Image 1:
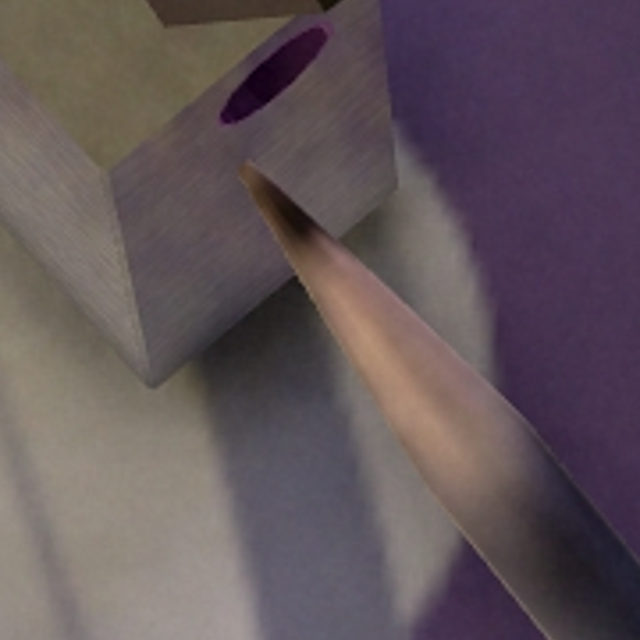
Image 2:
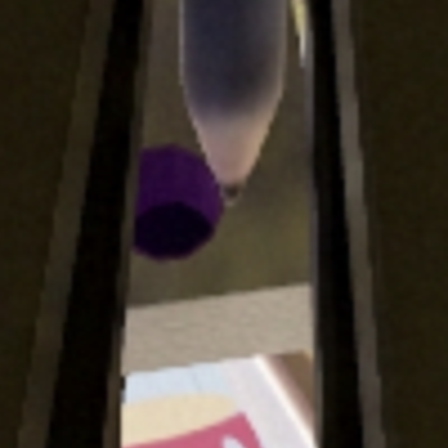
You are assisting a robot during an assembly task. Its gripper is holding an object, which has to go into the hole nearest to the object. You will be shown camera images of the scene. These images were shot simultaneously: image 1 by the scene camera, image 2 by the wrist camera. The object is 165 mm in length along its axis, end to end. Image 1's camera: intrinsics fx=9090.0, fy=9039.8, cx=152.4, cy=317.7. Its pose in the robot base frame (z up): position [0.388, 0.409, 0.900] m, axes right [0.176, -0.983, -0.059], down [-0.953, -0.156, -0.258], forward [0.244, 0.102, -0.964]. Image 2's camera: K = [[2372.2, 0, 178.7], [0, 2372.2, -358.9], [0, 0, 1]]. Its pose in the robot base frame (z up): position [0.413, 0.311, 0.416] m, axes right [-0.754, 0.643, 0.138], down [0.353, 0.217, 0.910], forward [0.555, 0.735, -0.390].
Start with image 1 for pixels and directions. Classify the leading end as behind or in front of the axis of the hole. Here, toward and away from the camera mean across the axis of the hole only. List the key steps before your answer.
Leading end at (242, 165), hole at (274, 74)
Gap along the axis ≈ 3.2 mm
Pushed straight in, it lands at (207, 125)
Its miss has a component of 7.4 px toward the viewer
Scale that way ≈ 4.12 px/mm
Offset = 7.4 / 4.12 = 1.8 mm
=> in front

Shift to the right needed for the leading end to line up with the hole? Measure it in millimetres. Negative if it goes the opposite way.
+5.0

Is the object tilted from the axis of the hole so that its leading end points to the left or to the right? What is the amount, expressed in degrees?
3° right

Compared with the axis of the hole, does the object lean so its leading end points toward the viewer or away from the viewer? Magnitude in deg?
11° toward

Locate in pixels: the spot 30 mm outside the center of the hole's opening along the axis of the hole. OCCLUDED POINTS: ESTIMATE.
(607, 440)

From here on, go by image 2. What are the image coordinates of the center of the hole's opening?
(165, 202)

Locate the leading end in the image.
(231, 198)

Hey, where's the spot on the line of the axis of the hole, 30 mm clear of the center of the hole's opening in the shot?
(154, 125)

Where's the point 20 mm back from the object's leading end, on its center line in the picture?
(232, 95)

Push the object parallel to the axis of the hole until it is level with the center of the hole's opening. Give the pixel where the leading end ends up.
(231, 205)

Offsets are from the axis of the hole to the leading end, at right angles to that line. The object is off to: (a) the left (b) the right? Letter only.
b

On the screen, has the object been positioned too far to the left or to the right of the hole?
It has been positioned too far to the right.

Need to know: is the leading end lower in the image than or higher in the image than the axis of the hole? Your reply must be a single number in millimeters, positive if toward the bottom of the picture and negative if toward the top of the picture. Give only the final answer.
+0.3
